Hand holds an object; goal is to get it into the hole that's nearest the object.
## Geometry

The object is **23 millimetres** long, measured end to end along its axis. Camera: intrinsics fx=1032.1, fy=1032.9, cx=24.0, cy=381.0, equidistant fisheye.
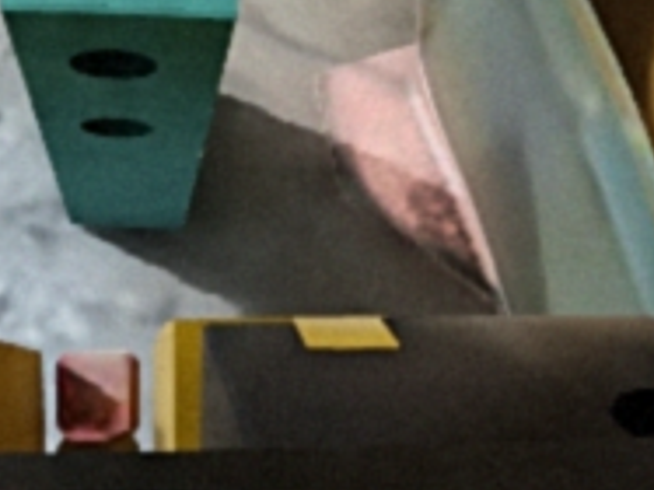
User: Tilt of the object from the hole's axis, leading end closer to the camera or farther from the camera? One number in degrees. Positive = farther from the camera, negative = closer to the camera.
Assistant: -6
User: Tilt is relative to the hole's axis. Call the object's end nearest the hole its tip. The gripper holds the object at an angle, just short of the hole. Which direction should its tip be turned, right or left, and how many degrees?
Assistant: Right, 4 degrees
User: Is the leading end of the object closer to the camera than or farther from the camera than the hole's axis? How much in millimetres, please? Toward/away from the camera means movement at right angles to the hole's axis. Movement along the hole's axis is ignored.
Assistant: Farther, 2.0 mm
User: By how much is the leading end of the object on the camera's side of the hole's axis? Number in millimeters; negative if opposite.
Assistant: -2.0
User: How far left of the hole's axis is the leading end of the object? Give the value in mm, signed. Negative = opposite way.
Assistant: 0.1
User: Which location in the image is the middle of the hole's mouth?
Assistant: x=113, y=64
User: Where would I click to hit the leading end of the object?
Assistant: x=97, y=352
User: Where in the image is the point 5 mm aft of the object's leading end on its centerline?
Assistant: x=98, y=403
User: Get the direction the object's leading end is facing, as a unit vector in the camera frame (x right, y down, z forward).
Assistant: [-0.02, -1.00, -0.08]
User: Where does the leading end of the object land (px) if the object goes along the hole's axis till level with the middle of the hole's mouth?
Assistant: x=111, y=71
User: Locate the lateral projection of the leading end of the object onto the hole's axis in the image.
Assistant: x=98, y=351
